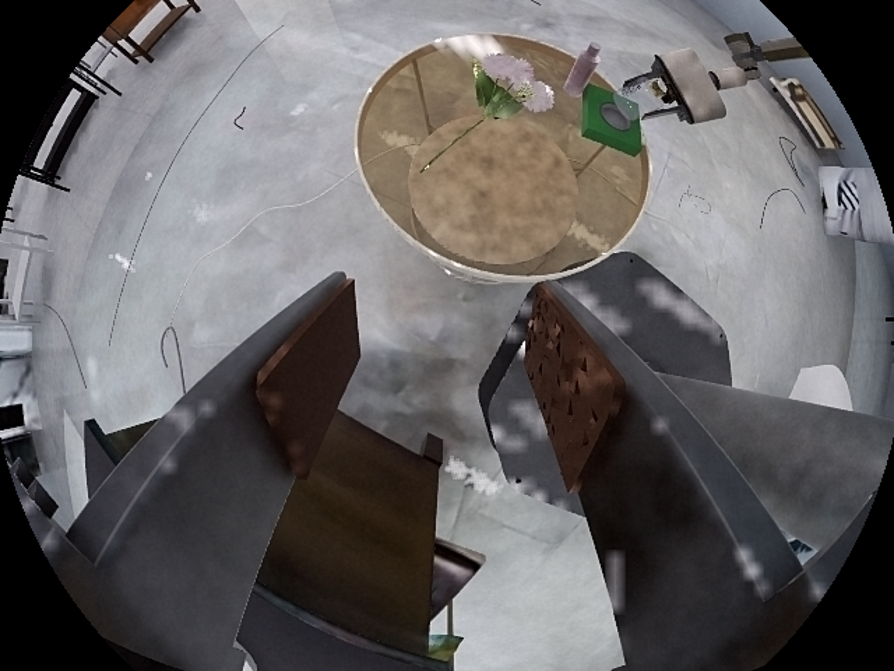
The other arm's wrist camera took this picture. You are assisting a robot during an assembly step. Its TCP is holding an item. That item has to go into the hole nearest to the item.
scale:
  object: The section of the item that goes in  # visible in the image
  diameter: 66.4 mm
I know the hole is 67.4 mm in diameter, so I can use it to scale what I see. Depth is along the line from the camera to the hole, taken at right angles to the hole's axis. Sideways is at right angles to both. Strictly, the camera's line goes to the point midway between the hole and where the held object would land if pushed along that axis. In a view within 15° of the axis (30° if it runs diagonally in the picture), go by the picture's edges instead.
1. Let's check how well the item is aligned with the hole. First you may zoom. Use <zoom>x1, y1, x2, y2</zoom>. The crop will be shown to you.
<zoom>560, 20, 700, 160</zoom>
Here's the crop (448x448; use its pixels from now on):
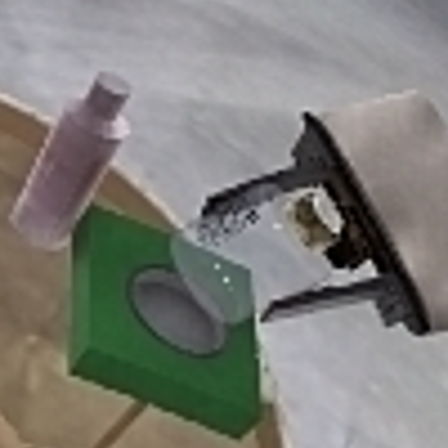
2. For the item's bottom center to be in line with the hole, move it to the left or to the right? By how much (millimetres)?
Hard to tell from this view: probably between 2 mm left and 10 mm right. I'd look again from closer, or from another side.
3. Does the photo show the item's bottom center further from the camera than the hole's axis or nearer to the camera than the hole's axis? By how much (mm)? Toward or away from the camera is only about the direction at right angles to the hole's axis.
Can't tell exactly from this view: probably between 17 mm nearer and 4 mm further. I'd look again from closer, or from another side.
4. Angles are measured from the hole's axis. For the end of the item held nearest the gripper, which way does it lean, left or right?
right
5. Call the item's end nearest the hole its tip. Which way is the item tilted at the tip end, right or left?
Left
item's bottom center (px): x=203, y=279
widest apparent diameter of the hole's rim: 109 px
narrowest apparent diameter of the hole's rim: 62 px
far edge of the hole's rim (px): x=198, y=286
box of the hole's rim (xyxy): [132, 269, 226, 353]
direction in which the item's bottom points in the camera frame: [-0.40, -0.02, 0.92]
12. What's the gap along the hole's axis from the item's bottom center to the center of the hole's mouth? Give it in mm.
Can't tell exactly from this far: probably 0 to 64 mm. A closer look would help.
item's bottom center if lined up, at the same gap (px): x=204, y=279
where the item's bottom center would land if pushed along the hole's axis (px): x=179, y=310
